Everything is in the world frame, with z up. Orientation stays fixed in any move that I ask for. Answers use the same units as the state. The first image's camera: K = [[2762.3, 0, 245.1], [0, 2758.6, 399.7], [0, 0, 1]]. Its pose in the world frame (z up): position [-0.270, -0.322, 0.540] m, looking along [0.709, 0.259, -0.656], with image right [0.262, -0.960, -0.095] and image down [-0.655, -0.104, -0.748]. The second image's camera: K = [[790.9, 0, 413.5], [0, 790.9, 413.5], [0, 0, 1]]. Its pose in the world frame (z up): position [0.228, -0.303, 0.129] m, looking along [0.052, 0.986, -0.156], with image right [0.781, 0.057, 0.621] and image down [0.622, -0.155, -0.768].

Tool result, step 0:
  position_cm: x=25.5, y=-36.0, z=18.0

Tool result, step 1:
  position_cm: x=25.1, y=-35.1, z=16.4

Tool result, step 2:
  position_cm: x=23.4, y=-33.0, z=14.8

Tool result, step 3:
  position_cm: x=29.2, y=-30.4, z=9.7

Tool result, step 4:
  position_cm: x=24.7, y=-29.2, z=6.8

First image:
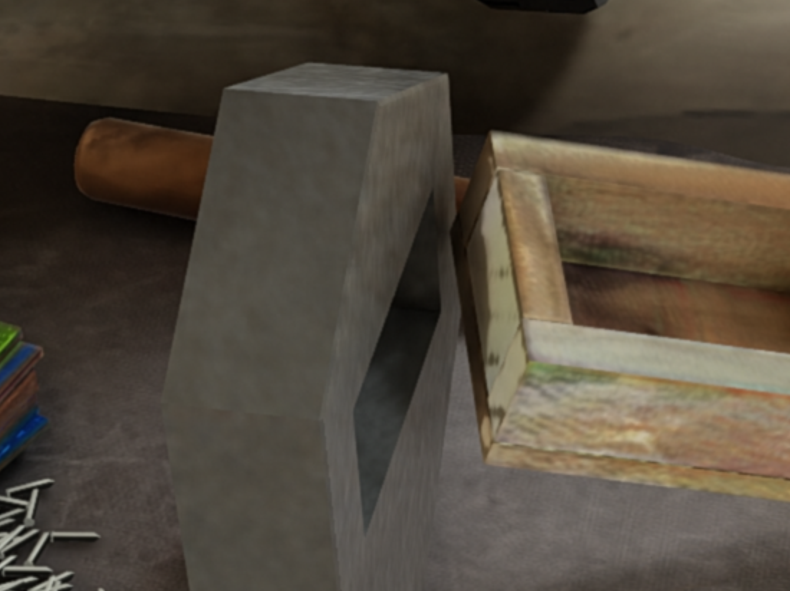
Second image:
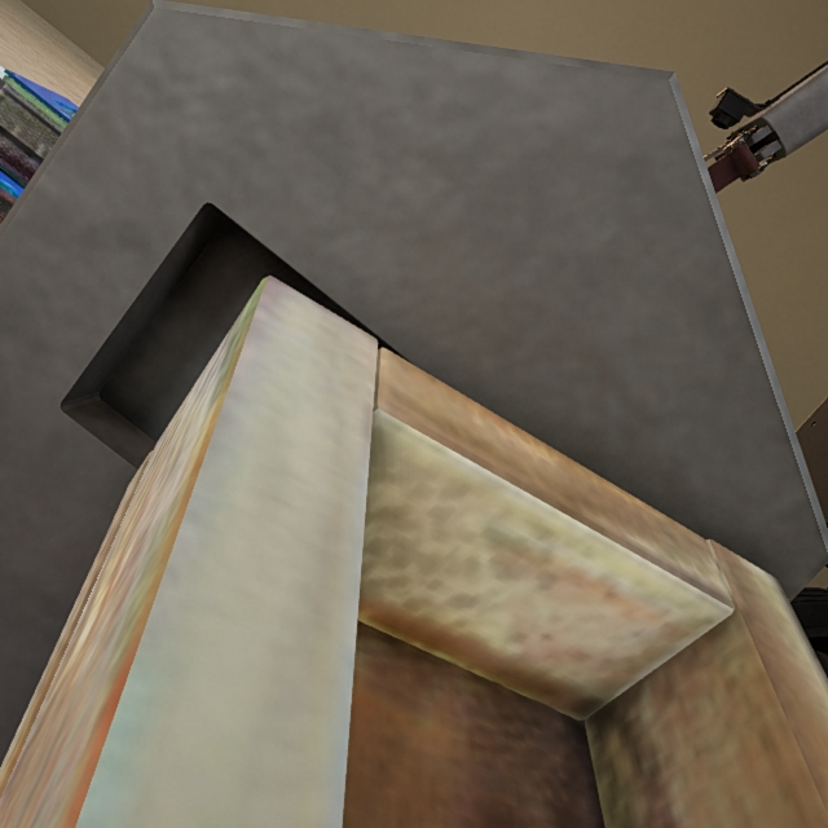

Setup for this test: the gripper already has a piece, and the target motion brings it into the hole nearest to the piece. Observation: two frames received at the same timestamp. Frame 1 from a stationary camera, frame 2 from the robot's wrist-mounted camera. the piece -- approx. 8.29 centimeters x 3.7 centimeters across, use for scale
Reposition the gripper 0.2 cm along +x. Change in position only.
x=0.2, y=0.0, z=0.0
